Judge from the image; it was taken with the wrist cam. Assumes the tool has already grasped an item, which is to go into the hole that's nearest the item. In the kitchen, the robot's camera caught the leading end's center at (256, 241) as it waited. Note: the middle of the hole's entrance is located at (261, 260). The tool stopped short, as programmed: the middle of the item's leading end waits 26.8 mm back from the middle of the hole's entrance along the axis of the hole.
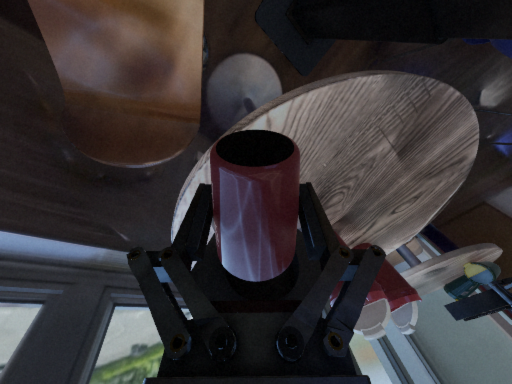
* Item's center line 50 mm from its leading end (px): (255, 209)
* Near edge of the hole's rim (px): (257, 302)
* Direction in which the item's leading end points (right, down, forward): [0.01, 0.75, 0.66]
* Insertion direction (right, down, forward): [-0.05, 0.75, 0.65]
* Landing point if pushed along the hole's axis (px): (255, 254)
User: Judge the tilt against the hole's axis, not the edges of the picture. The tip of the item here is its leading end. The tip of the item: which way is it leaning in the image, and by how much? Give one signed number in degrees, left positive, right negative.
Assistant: -3°
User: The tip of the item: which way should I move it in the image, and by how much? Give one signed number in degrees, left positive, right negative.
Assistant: 3°
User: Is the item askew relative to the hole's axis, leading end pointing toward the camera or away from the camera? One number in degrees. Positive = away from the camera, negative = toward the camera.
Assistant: 1
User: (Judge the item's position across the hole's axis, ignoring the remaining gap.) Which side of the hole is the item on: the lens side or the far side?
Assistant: the far side
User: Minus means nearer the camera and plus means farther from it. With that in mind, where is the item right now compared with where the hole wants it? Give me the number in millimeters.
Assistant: +7 mm
